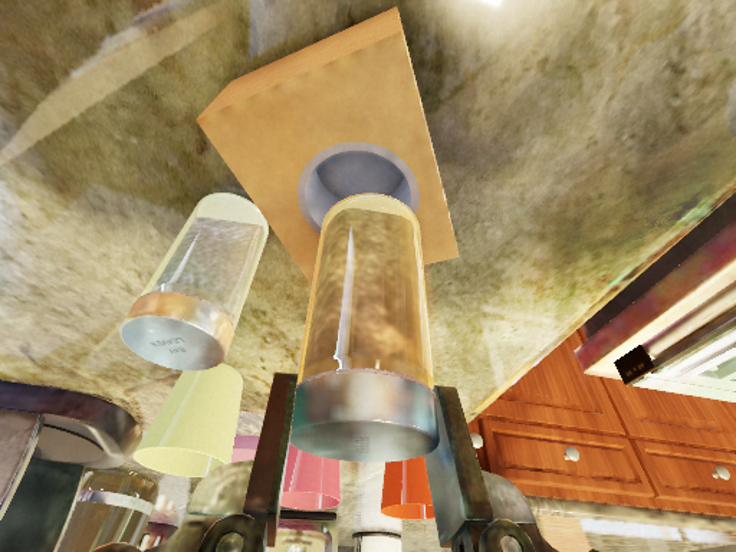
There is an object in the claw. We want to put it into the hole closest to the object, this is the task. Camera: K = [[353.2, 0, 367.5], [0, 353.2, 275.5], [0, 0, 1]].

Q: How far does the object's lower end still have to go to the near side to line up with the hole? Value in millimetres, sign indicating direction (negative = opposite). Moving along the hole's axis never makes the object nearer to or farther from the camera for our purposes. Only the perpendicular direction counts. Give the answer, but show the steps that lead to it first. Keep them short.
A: Leading end at (370, 229), hole at (358, 200)
Gap along the axis ≈ 3.9 mm
Pushed straight in, it lands at (371, 224)
Its miss has a component of 22.8 px to the far side
Scale that way ≈ 1.84 px/mm
Offset = 22.8 / 1.84 = 12.4 mm
Answer: 12.4
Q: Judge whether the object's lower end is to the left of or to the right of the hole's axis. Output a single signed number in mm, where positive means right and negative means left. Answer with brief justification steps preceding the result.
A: Leading end at (370, 229), hole at (358, 200)
Gap along the axis ≈ 3.9 mm
Pushed straight in, it lands at (371, 224)
Its miss has a component of 14.3 px right
Scale that way ≈ 2.21 px/mm
Offset = 14.3 / 2.21 = 6.5 mm
Answer: 6.5
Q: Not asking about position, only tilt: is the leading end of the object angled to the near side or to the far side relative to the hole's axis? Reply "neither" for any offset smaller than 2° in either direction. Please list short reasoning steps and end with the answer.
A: If it were straight, the object would be seen about 38° from end-on
It's seen about 43° from end-on
Its rear end leans 43 - 38 = 5° to the far side, so its leading end points to the near side
Answer: near side
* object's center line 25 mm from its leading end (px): (369, 271)
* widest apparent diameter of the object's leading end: 94 px
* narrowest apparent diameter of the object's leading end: 70 px
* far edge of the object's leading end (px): (368, 261)
